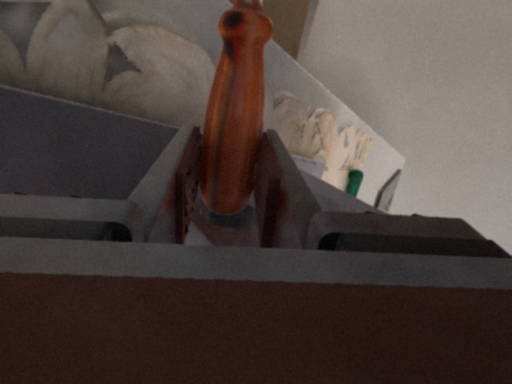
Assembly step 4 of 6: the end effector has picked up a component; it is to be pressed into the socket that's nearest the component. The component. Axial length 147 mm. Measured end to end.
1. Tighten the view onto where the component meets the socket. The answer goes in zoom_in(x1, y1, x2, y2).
zoom_in(90, 10, 370, 290)
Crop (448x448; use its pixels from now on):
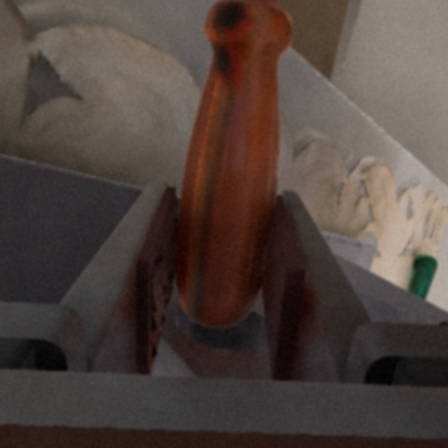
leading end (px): (213, 320)
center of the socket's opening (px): (227, 326)
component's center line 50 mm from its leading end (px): (241, 91)
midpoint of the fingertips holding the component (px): (222, 234)
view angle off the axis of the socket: 64°
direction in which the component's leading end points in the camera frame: [-0.15, 0.91, 0.39]
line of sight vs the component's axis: 63°
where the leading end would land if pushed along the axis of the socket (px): (212, 327)
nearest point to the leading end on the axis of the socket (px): (228, 318)
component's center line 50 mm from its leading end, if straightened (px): (244, 91)
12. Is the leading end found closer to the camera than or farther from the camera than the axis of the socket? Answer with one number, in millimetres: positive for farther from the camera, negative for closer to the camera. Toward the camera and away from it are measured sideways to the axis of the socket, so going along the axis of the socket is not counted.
-1.8
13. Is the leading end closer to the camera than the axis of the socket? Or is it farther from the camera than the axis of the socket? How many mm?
closer, 1.8 mm
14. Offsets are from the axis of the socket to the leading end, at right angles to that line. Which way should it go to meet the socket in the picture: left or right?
Right
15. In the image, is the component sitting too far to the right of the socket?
No
